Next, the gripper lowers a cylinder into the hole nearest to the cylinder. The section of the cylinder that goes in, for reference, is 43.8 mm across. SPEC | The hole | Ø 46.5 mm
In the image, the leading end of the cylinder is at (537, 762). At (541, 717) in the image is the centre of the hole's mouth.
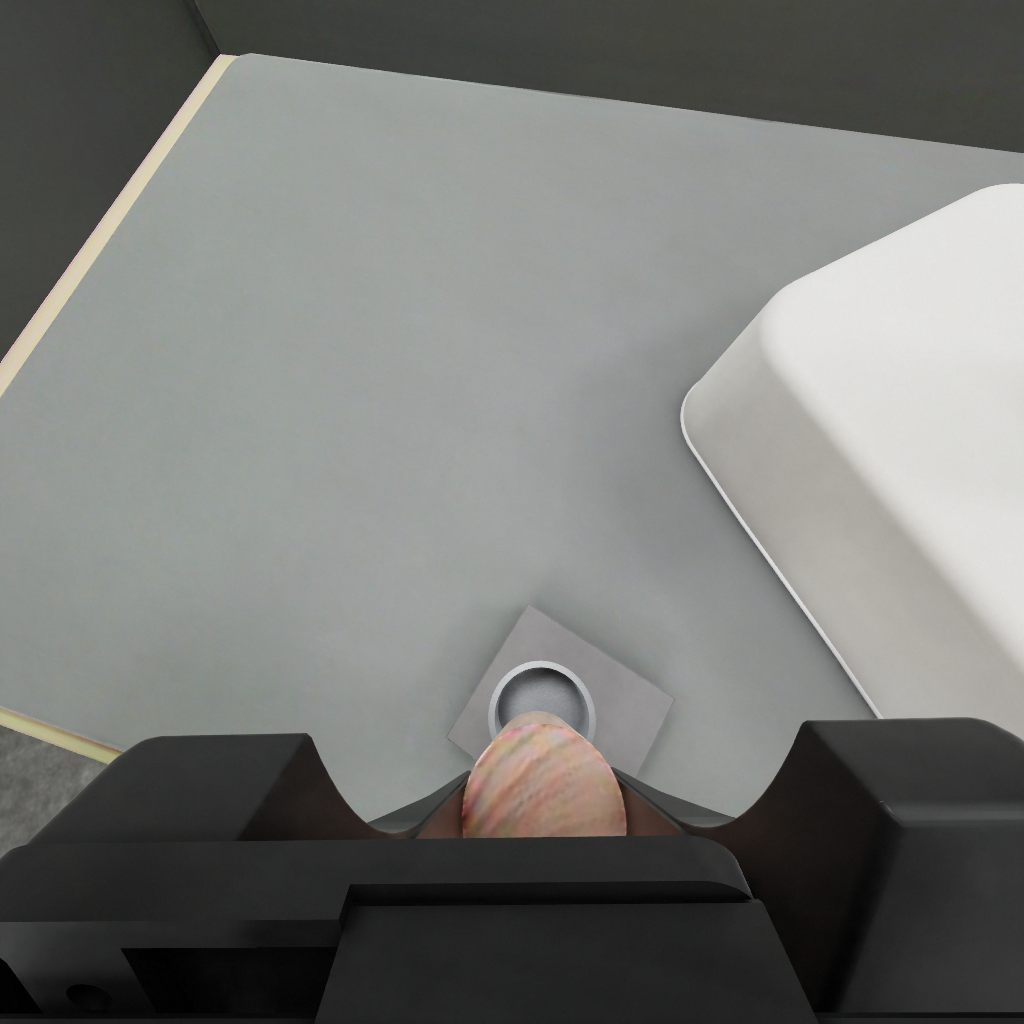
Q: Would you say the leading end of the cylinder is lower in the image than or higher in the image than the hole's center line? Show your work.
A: Leading end at (537, 762), hole at (541, 717)
Gap along the axis ≈ 3.1 mm
Pushed straight in, it lands at (537, 760)
Its miss has a component of 43.1 px down in the image
Scale that way ≈ 2.31 px/mm
Offset = 43.1 / 2.31 = 18.7 mm
Answer: lower
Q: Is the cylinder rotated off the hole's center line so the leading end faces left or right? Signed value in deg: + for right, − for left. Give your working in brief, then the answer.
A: Leading end at (537, 762)
50 mm back along its center line: (540, 783)
If it were straight, that would be at (541, 801)
The difference has a component of 0.6 px left
At about 2.8 px/mm, that's 0.6 / 2.8 = 0.2 mm
Its rear end leans asin(0.2 / 50) = 0° that way
Answer: 0
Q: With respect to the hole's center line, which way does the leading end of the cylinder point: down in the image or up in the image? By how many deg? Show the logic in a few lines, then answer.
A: Leading end at (537, 762)
50 mm back along its center line: (540, 783)
If it were straight, that would be at (541, 801)
The difference has a component of 17.4 px up in the image
At about 3.23 px/mm, that's 17.4 / 3.23 = 5.4 mm
Its rear end leans asin(5.4 / 50) = 6° that way, so its leading end points down in the image
Answer: down, 6°
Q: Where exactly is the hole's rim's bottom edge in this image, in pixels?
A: (542, 771)
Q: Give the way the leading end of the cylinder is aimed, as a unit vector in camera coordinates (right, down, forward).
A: [0.04, 0.40, 0.92]
